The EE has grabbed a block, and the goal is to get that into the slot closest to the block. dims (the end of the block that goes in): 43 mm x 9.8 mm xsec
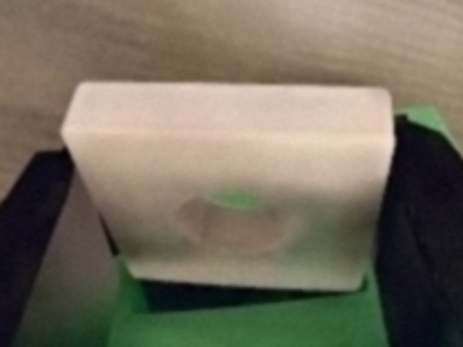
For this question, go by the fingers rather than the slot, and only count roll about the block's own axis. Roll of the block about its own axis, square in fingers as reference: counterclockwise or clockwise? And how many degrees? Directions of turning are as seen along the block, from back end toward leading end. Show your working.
Across its leading end, its midline runs from [135, 257] to [360, 269]
Square in the fingers, that would run from [133, 273] to [358, 252]
So it's rolled about 10° clockwise
Final answer: Clockwise, 10°
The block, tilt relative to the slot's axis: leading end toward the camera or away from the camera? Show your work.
Leading end at [245, 265]
30 mm back along its center line: [231, 172]
If it were straight, that would be at [229, 134]
The difference has a component of 32.1 px toward the camera
At about 3.95 px/mm, that's 32.1 / 3.95 = 8.1 mm
Its back end leans asin(8.1 / 30) = 16° that way, so its leading end points away from the camera
Final answer: Away
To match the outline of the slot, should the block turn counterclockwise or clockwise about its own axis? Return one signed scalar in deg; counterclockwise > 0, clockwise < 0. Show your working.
Across its leading end, its midline runs from [135, 257] to [360, 269]
Matched to the slot, that would run from [133, 275] to [358, 251]
So it's rolled about 10° clockwise
Final answer: 10
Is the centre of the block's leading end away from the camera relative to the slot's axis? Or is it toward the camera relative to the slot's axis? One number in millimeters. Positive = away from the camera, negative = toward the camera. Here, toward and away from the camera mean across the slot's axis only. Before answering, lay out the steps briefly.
Leading end at [245, 265], slot at [247, 281]
Gap along the axis ≈ 4.4 mm
Pushed straight in, it lands at [247, 280]
Its miss has a component of 1.4 px away from the camera
Scale that way ≈ 3.88 px/mm
Offset = 1.4 / 3.88 = 0.4 mm
Final answer: 0.4
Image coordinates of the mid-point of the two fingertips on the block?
[234, 195]
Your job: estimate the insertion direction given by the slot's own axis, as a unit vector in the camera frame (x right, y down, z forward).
[0.11, 0.84, 0.53]
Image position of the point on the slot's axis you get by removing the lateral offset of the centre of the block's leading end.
[245, 266]
